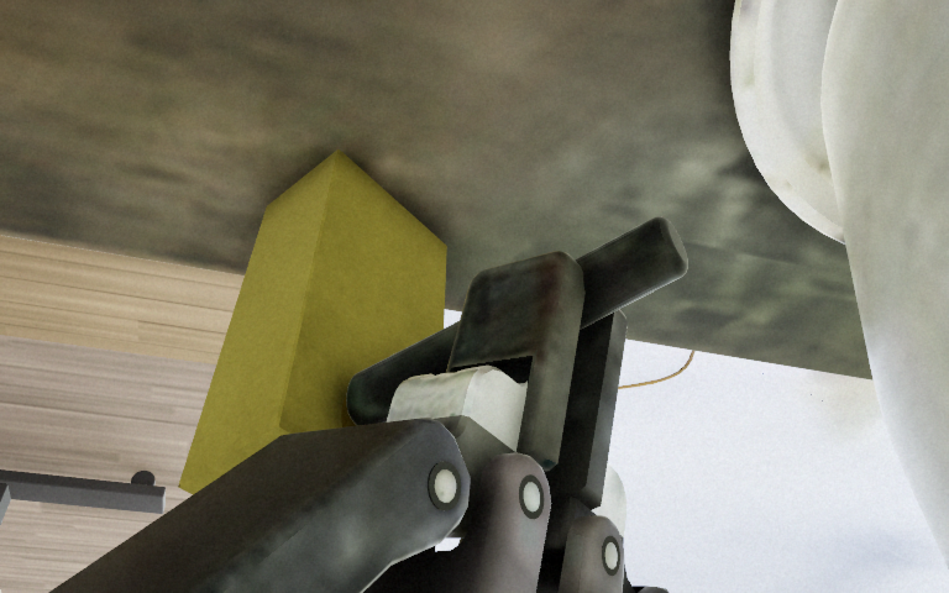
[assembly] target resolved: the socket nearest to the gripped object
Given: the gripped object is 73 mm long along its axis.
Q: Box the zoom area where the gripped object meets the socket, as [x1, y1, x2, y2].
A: [310, 320, 500, 510]
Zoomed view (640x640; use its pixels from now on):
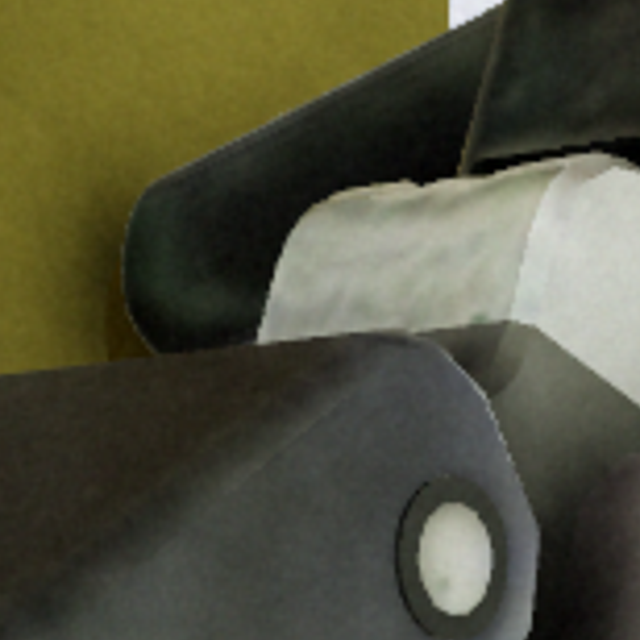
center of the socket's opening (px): (184, 349)
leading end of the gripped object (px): (164, 284)
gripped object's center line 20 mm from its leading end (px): (417, 155)
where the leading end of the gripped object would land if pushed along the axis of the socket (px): (151, 291)
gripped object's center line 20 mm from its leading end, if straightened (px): (407, 140)
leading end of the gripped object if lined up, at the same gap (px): (197, 342)
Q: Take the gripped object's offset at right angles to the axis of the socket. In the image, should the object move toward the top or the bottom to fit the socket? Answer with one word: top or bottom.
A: bottom
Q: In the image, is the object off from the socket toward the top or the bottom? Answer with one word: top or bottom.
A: top
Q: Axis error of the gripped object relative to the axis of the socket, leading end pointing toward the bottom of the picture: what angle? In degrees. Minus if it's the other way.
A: -3
